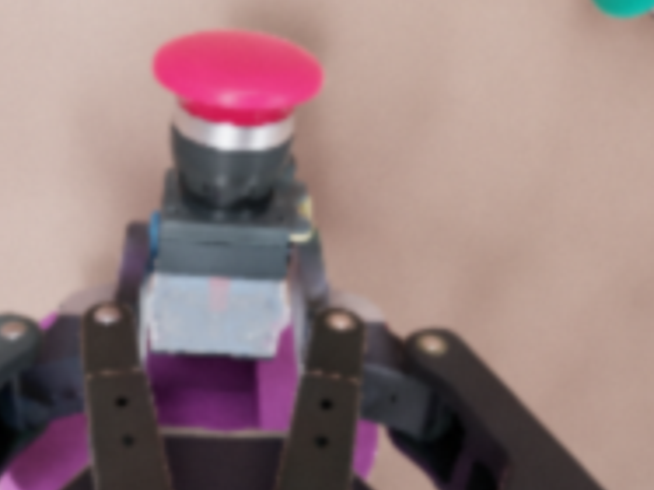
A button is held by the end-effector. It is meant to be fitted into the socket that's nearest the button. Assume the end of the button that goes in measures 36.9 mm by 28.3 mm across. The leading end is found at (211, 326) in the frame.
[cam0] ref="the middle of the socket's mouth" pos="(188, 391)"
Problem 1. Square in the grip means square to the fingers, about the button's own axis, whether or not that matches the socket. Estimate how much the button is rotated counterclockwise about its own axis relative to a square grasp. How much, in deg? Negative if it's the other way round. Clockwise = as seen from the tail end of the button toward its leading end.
1

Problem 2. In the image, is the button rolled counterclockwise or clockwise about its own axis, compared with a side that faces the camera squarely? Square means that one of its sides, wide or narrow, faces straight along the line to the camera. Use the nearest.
Counterclockwise

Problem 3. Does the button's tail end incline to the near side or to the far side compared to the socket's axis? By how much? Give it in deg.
0°

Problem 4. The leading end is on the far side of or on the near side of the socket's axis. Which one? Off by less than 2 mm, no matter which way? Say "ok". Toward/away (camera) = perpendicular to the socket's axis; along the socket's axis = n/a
Far side

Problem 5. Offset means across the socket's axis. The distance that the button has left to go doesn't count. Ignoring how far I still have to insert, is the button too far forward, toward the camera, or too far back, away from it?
It's too far back.
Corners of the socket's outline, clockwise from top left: (123, 349), (257, 359), (261, 438), (110, 427)
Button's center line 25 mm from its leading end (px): (219, 251)
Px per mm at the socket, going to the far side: 2.6
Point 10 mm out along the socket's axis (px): (191, 363)
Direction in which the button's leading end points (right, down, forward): [-0.09, 0.86, 0.51]
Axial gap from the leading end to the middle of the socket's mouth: 15.7 mm
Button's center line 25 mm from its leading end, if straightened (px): (220, 251)
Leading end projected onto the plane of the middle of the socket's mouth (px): (207, 369)
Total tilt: 1°
